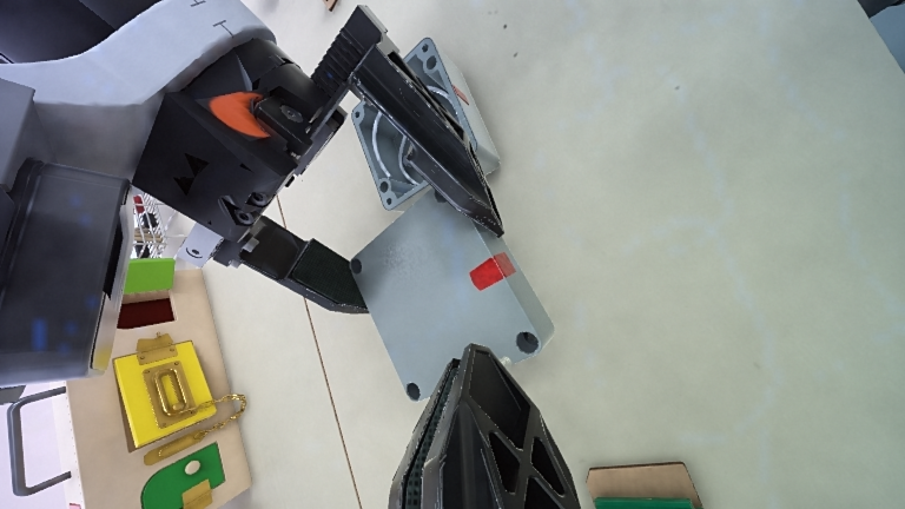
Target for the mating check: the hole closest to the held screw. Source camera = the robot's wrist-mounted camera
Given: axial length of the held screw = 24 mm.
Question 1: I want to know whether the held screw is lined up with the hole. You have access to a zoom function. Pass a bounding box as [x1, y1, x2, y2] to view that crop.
[460, 290, 580, 410]
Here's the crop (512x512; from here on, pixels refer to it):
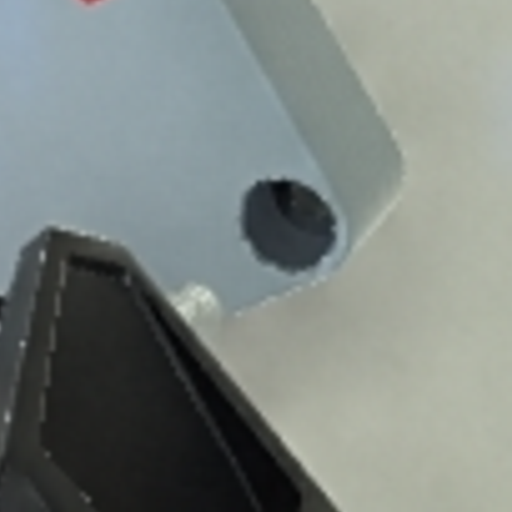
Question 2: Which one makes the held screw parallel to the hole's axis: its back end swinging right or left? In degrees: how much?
Hard to tell from this view: probably between 35.0° left and 15.0° right. A closer look or another angle would help.
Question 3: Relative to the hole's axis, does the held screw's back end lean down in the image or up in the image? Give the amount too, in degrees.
Can't tell exactly from this view: probably between 26.0° up and 26.0° down. I'd look again from closer, or from another side.
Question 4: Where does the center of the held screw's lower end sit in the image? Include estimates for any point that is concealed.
(202, 308)
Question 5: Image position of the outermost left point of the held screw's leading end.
(175, 301)
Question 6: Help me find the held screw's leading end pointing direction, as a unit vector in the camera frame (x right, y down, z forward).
[0.63, 0.00, 0.78]
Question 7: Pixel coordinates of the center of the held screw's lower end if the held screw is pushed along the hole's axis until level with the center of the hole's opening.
(281, 221)
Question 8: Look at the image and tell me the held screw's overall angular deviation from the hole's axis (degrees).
9.4
